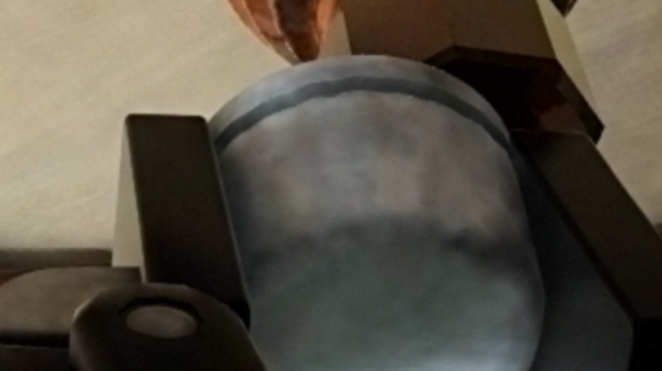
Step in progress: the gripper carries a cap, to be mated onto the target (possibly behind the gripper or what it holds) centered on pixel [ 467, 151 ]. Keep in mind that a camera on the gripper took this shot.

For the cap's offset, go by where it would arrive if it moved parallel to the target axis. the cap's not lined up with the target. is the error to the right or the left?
to the left

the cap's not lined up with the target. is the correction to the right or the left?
to the right
